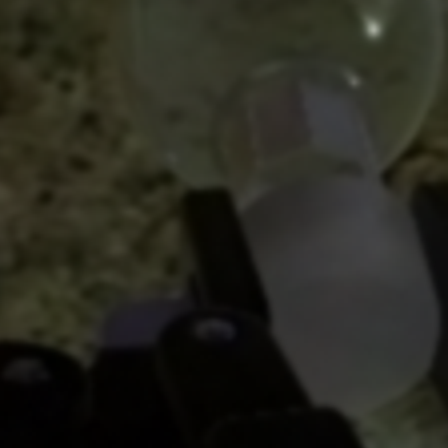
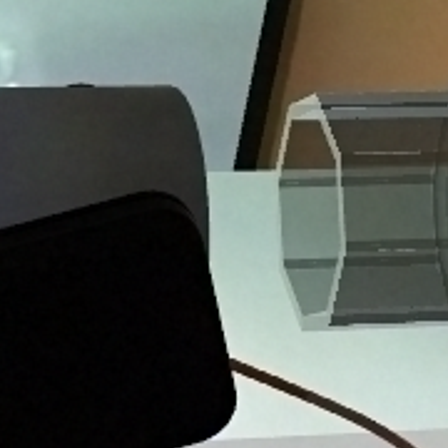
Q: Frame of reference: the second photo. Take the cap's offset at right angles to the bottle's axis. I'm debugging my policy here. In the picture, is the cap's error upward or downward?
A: Downward
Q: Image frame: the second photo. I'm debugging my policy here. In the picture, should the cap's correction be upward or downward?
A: Upward
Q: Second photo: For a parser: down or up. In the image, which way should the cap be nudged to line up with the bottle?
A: up
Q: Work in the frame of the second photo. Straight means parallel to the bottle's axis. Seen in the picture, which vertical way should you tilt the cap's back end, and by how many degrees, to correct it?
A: Down, 2°
